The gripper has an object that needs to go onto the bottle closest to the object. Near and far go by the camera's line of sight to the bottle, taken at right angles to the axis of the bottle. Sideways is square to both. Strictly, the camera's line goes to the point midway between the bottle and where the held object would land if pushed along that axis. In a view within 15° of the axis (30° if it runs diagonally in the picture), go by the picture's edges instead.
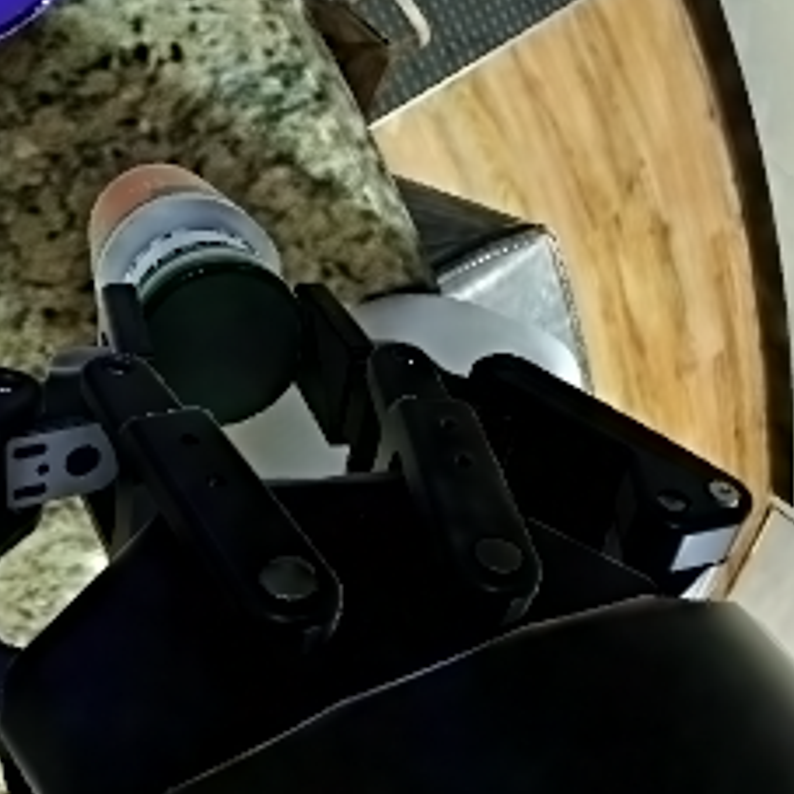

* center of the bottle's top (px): (206, 318)
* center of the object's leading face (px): (209, 325)
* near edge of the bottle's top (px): (168, 251)
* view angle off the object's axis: 26°
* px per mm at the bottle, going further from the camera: 3.9
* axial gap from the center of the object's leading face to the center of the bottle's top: 6.0 mm
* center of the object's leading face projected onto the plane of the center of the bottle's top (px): (205, 317)

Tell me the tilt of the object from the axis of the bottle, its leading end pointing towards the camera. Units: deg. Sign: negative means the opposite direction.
4
